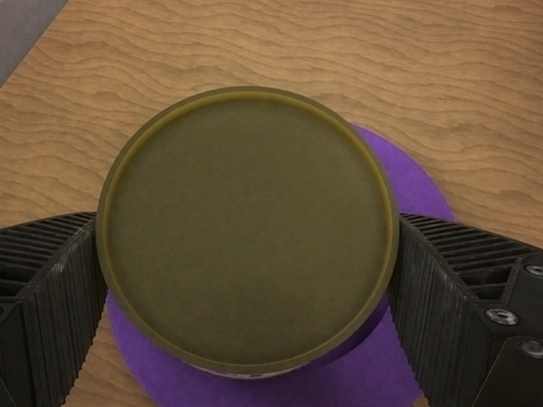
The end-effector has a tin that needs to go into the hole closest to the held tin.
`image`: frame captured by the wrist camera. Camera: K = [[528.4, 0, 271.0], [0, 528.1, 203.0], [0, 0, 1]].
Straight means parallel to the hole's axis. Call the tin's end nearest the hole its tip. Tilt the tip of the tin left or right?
Right
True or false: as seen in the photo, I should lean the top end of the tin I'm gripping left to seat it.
True
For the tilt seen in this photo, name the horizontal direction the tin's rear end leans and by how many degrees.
Right, 4.9°
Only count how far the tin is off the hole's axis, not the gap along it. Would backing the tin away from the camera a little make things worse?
No
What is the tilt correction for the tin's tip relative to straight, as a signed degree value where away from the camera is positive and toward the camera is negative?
-9.3°
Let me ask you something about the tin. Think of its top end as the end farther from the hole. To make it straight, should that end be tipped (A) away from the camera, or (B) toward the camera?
A
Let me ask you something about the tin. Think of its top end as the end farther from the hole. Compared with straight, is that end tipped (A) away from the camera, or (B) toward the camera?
B
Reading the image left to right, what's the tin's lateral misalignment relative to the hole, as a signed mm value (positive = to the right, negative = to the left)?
-10.8 mm
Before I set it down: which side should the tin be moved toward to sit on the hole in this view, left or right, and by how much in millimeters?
Right, 10.8 millimeters
